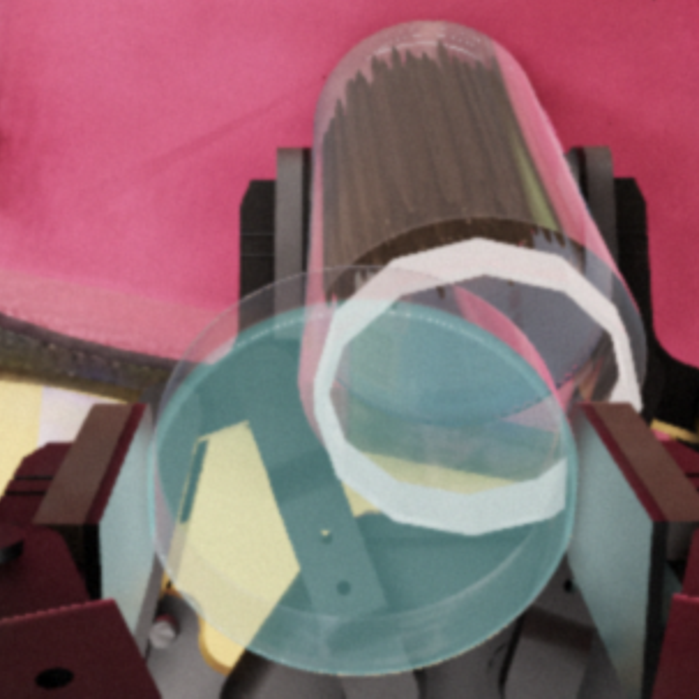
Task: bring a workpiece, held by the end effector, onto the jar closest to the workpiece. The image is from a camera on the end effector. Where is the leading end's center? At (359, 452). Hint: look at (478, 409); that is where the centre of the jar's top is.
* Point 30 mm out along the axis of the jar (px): (504, 548)
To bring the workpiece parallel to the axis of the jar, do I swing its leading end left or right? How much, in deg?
Right, 1°
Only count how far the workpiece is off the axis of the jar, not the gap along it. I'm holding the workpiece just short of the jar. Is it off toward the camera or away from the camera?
It's off toward the camera.
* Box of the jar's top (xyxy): [317, 267, 638, 535]
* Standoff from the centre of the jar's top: 17 mm
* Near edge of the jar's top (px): (465, 268)
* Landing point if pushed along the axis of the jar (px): (356, 381)
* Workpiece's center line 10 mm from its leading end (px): (362, 494)
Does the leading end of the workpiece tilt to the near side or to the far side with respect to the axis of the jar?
Far side
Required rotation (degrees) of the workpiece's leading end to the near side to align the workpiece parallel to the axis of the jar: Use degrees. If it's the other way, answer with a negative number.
+6
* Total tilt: 6°
